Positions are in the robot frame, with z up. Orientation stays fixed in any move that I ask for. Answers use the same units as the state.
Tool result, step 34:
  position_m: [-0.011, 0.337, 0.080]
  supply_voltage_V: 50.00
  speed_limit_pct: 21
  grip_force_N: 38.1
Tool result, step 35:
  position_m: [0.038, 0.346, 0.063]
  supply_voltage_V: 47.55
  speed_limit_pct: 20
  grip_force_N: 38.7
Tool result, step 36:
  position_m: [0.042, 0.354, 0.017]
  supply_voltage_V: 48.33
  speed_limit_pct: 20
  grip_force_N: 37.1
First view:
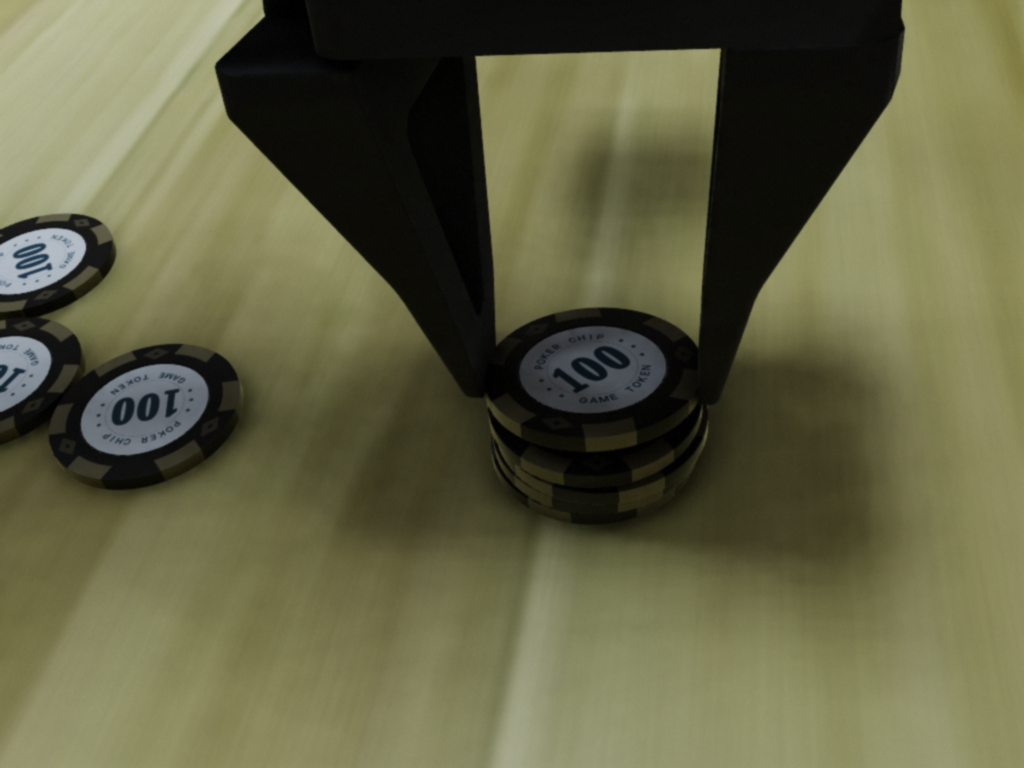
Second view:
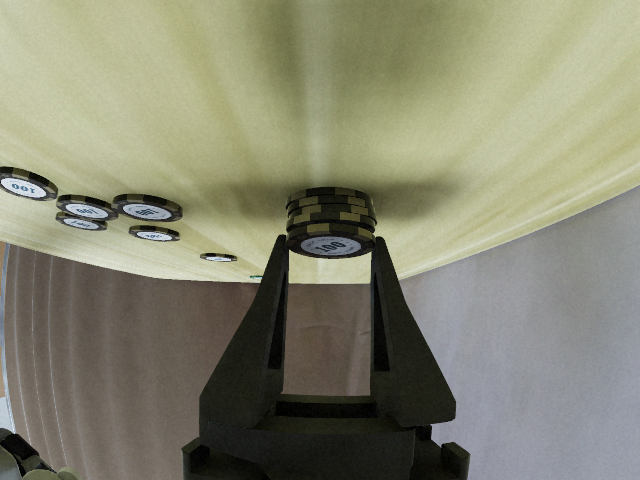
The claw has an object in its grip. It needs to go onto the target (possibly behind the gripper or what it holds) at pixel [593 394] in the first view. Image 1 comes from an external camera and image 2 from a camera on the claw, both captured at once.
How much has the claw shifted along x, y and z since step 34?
[0.053, 0.017, -0.063]

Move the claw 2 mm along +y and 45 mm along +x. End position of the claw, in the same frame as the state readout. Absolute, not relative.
[0.087, 0.356, 0.017]

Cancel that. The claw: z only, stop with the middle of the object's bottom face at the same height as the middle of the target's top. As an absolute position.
[0.042, 0.354, 0.013]
